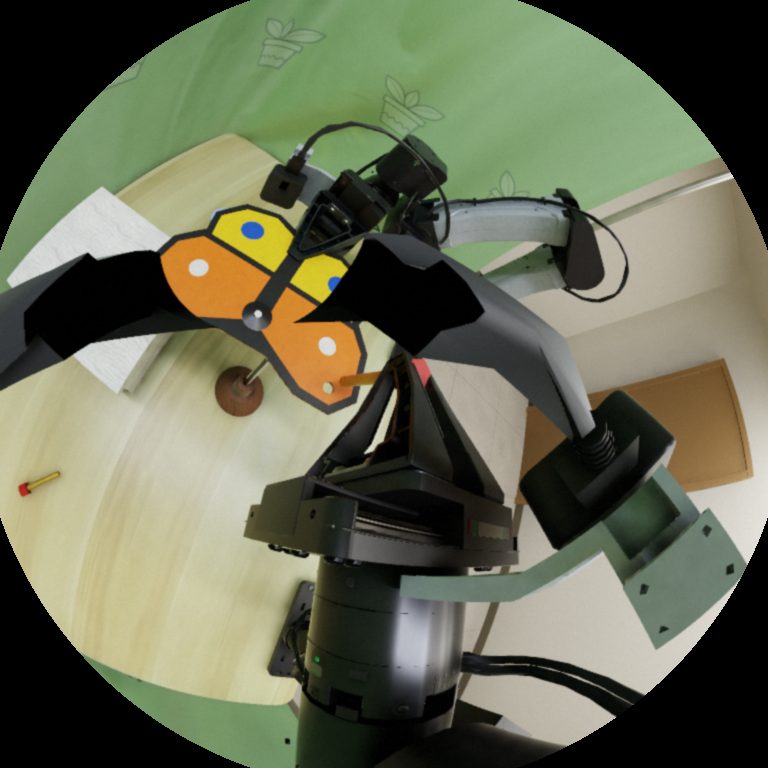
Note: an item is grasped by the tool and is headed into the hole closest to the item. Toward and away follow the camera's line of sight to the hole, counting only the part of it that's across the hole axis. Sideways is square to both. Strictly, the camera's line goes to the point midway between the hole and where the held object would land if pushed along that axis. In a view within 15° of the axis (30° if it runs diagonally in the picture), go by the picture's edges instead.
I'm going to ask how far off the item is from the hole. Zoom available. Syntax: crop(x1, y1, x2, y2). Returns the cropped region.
crop(290, 320, 390, 420)
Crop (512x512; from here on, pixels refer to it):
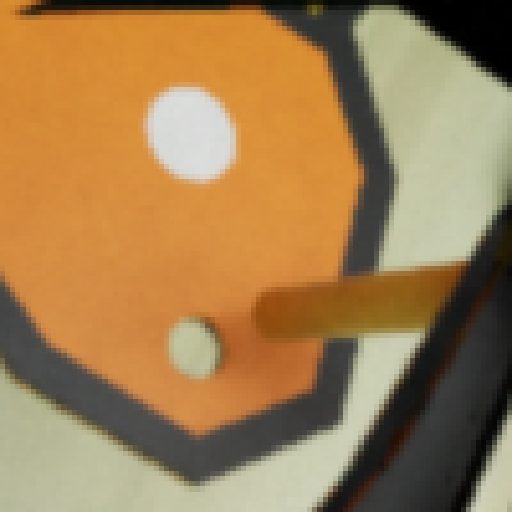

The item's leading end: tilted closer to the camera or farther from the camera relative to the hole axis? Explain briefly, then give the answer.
If it were straight, the item would be seen about 33° from end-on
It's seen about 28° from end-on
Its tail end leans 33 - 28 = 5° closer to the camera, so its leading end points farther from the camera
So: Farther

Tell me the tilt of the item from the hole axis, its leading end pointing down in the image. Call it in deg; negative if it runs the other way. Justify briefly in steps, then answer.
Leading end at [271, 315]
30 mm back along its center line: [382, 303]
If it were straight, that would be at [386, 264]
The difference has a component of 33.8 px down in the image
At about 7.75 px/mm, that's 33.8 / 7.75 = 4.4 mm
Its tail end leans asin(4.4 / 30) = 8° that way, so its leading end points up in the image
So: -8

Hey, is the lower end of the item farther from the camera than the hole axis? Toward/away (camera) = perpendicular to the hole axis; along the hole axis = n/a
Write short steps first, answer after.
Leading end at [271, 315], hole at [197, 346]
Gap along the axis ≈ 16.4 mm
Pushed straight in, it lands at [220, 339]
Its miss has a component of 24.1 px farther from the camera
Scale that way ≈ 5.57 px/mm
Offset = 24.1 / 5.57 = 4.3 mm
So: Yes

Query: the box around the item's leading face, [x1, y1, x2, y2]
[247, 288, 295, 343]

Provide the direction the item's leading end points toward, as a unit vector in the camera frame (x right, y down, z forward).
[-0.60, 0.05, 0.80]

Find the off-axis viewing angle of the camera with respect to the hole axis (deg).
30 deg

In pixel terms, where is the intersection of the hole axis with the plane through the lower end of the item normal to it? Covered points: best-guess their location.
[247, 323]
